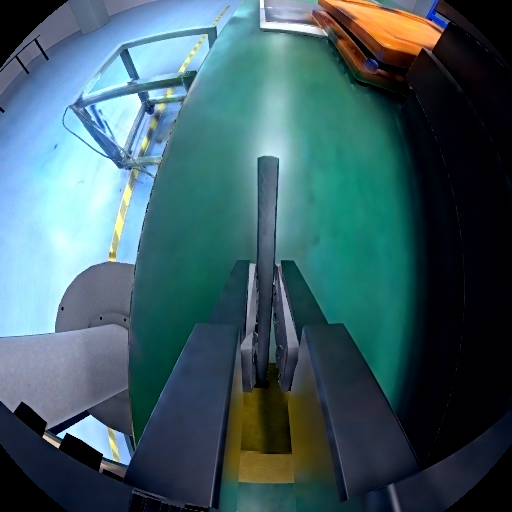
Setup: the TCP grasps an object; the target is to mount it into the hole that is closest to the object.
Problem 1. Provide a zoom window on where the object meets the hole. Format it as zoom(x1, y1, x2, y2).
zoom(210, 310, 310, 410)
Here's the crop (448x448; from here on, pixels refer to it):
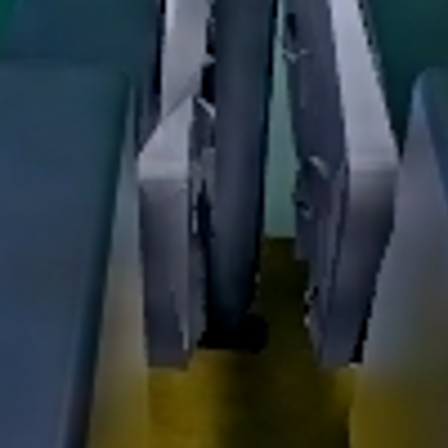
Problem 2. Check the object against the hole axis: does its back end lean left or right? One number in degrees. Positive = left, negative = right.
6
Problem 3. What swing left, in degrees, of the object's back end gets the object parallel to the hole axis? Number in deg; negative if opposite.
-6
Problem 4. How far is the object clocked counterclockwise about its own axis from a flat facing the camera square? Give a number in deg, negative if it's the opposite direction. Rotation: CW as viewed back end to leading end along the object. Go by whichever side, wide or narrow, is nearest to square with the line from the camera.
2
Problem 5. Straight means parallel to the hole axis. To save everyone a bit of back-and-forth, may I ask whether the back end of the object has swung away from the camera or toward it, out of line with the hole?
Away
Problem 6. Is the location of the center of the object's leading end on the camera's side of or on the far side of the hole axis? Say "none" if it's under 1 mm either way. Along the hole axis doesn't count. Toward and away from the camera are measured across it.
none
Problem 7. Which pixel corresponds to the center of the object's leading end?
(227, 329)
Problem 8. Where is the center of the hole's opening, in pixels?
(227, 331)
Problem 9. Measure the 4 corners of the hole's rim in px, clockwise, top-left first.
(189, 310), (265, 316), (266, 352), (187, 346)
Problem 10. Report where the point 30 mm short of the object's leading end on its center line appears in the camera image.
(241, 10)
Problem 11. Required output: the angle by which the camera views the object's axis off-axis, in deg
51°
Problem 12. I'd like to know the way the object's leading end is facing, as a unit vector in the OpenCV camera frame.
[-0.03, 1.00, 0.09]
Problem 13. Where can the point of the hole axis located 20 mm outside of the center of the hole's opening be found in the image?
(257, 160)
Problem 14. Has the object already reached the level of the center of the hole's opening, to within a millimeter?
yes
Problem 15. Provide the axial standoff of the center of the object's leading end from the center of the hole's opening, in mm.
0.4 mm
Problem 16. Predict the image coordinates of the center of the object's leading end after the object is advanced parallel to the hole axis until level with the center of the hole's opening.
(227, 332)
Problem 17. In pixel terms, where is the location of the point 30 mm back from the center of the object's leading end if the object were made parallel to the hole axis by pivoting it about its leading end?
(276, 46)
